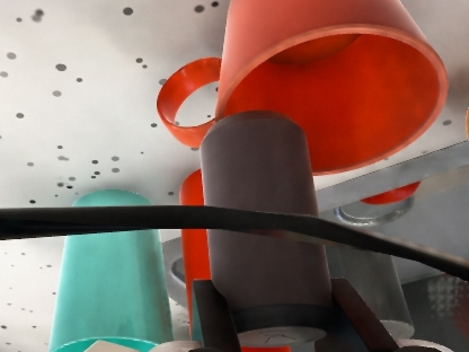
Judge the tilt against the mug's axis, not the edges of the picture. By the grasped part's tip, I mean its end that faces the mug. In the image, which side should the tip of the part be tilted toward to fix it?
Left

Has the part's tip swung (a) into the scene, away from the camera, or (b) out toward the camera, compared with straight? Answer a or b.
b

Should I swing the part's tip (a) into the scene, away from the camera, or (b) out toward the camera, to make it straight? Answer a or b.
a

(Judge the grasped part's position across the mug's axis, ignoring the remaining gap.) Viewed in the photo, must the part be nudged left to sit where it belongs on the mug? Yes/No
No

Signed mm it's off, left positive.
20.2 mm

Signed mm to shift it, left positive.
-20.2 mm
